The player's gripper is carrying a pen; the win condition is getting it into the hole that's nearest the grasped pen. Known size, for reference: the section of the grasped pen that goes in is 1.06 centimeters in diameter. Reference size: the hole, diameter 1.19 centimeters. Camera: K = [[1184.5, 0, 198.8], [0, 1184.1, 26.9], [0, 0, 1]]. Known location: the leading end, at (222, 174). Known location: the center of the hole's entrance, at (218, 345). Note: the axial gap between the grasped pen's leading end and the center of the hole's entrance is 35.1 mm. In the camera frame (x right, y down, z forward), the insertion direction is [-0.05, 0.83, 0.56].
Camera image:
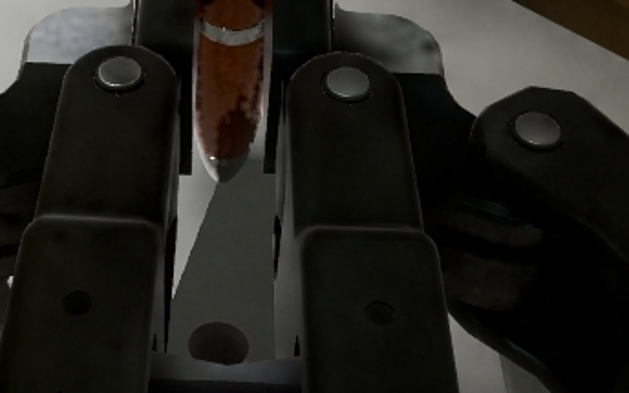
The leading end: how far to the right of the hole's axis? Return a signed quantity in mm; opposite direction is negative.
-1.8
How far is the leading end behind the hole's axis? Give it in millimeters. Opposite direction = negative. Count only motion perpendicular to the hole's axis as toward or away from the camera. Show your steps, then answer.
Leading end at (222, 174), hole at (218, 345)
Gap along the axis ≈ 35.1 mm
Pushed straight in, it lands at (212, 307)
Its miss has a component of 37.6 px away from the viewer
Scale that way ≈ 3.9 px/mm
Offset = 37.6 / 3.9 = 9.6 mm
Answer: +9.6
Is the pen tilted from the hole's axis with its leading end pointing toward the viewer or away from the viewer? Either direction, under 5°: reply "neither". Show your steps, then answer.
If it were straight, the pen would be seen about 49° from end-on
It's seen about 27° from end-on
Its rear end leans 49 - 27 = 22° toward the viewer, so its leading end points away from the viewer
Answer: away
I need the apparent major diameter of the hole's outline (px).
61
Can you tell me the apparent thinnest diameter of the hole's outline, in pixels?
48
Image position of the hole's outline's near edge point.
(216, 370)
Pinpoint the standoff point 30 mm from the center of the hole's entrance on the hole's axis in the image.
(227, 232)
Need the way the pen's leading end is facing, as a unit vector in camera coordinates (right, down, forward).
[-0.02, 0.55, 0.83]
